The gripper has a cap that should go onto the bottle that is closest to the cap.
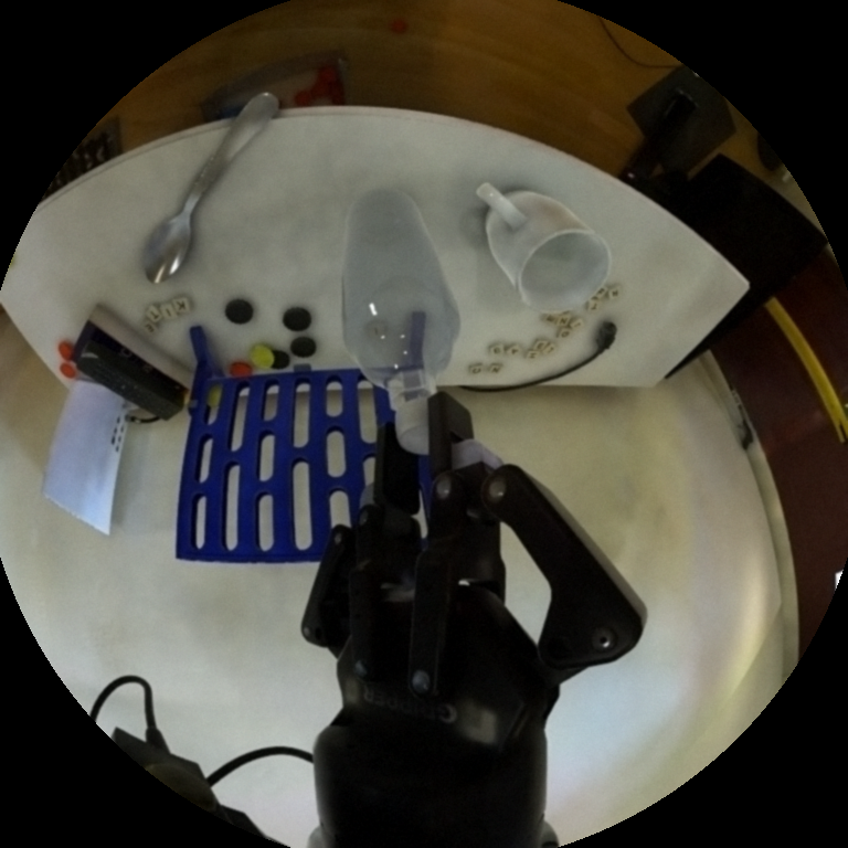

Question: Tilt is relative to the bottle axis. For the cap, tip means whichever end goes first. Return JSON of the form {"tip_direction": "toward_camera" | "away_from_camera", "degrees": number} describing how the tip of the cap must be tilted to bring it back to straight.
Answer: {"tip_direction": "toward_camera", "degrees": 8.3}

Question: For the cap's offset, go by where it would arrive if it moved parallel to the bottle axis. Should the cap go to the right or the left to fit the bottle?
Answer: It should go to the left.

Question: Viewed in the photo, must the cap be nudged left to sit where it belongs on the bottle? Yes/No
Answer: Yes

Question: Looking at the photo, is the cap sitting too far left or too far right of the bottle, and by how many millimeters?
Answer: Too far right, 4.2 mm

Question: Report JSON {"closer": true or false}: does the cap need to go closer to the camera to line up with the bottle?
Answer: {"closer": true}

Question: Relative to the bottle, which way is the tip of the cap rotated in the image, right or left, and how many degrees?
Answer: Right, 6.6 degrees
